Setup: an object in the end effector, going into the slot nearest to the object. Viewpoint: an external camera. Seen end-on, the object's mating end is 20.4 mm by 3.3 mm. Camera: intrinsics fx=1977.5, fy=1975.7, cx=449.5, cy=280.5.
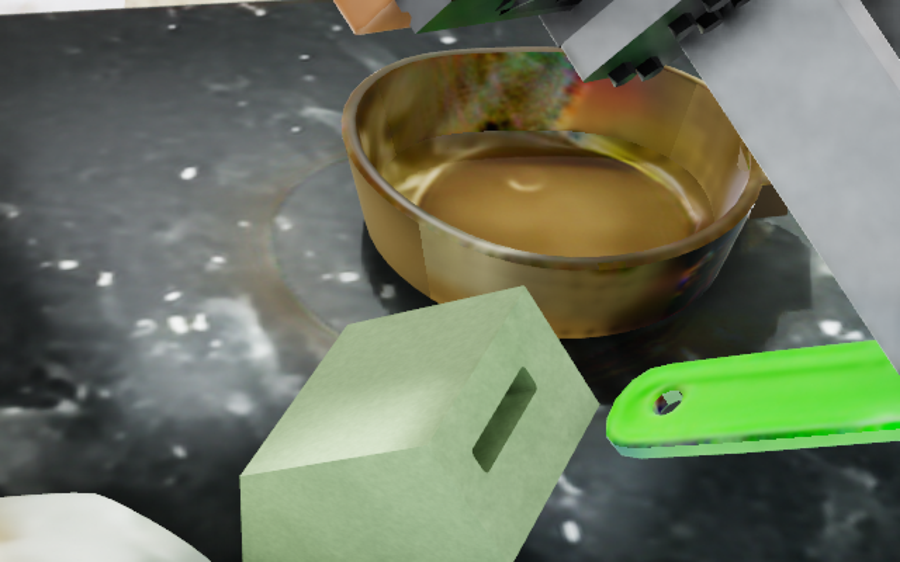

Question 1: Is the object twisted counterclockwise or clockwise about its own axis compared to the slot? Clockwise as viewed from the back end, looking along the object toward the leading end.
counterclockwise
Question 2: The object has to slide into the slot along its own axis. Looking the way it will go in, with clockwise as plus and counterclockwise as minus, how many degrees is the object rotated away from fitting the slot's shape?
-5°
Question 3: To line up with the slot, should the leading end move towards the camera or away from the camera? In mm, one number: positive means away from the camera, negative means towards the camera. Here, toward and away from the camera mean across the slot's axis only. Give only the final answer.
-13
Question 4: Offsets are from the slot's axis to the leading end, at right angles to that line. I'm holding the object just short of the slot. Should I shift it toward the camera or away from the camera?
I should shift it toward the camera.
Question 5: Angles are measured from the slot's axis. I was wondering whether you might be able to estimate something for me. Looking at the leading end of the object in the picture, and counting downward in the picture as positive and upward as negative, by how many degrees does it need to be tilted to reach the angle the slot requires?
+3°
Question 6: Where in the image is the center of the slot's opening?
x=505, y=418
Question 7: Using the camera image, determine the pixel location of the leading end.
x=613, y=414
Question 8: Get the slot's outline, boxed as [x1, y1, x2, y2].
[470, 363, 538, 475]
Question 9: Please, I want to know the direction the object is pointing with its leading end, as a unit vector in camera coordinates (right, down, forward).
[-0.78, 0.12, 0.62]
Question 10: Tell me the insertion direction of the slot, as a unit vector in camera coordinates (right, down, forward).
[-0.76, 0.18, 0.62]
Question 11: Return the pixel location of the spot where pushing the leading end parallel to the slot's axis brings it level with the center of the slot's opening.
x=554, y=424
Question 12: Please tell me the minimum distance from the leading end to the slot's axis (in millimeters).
14
